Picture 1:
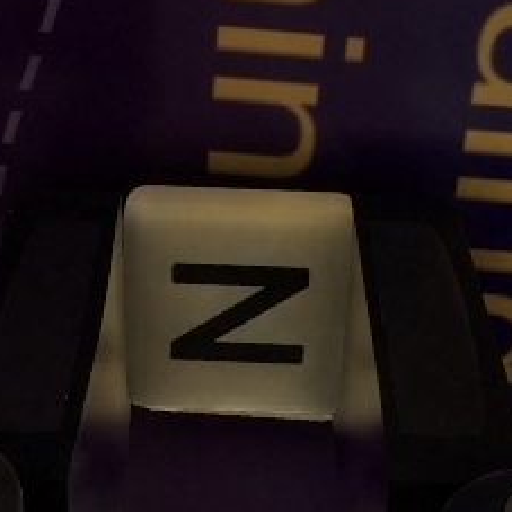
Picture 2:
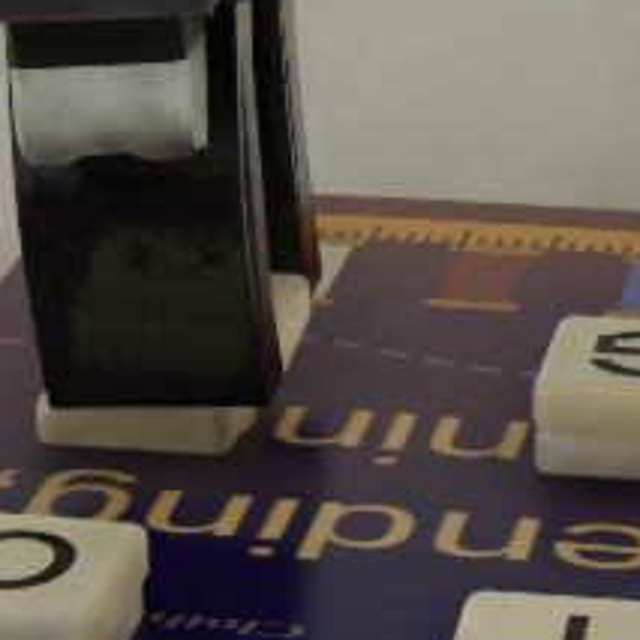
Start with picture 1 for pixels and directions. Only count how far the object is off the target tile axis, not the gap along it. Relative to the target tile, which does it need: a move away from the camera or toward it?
away
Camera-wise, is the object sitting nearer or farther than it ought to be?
nearer
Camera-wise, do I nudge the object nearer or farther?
farther
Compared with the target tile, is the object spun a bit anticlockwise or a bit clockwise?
anticlockwise
